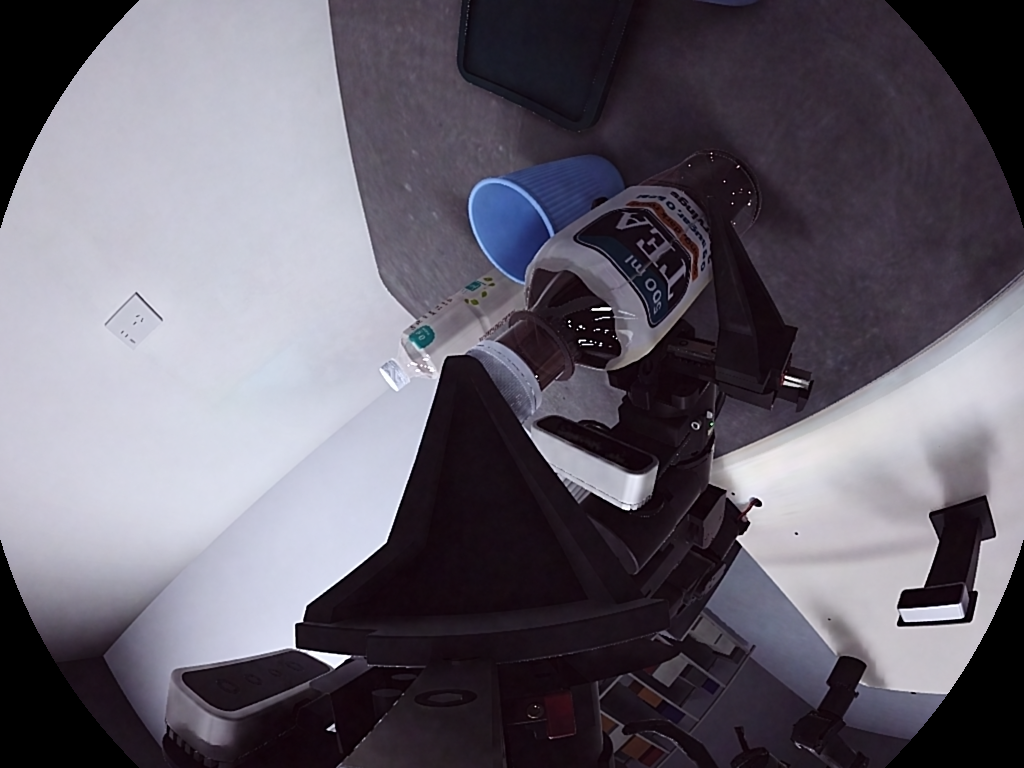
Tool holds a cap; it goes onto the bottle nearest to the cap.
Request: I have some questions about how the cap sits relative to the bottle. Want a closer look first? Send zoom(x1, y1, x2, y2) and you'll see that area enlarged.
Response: zoom(450, 310, 560, 420)
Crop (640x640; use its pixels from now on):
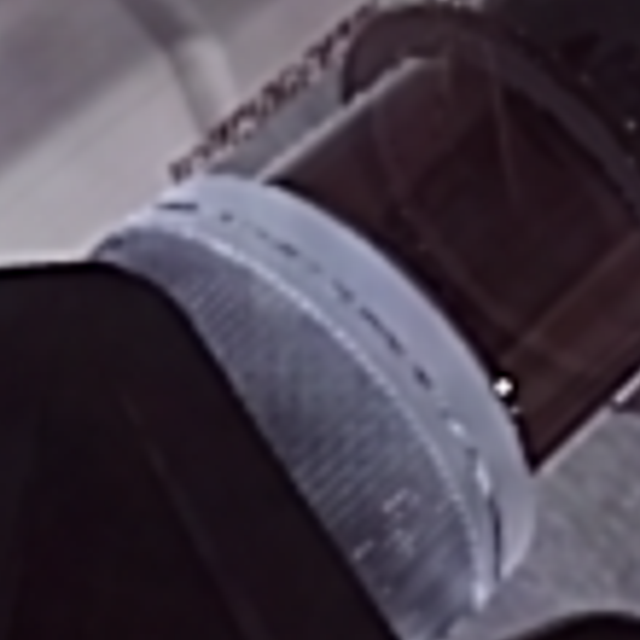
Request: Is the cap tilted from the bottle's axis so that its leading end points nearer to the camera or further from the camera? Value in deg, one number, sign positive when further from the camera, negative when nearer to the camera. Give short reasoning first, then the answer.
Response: If it were straight, the cap would be seen about 68° from end-on
It's seen about 64° from end-on
Its back end leans 68 - 64 = 4° nearer to the camera, so its leading end points further from the camera
Final answer: 4
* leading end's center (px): (337, 382)
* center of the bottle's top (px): (370, 351)
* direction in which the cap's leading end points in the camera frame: [0.66, -0.62, 0.43]
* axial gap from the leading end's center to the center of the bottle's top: 2.9 mm
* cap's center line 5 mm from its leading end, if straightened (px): (277, 435)
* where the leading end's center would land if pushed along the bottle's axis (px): (371, 353)
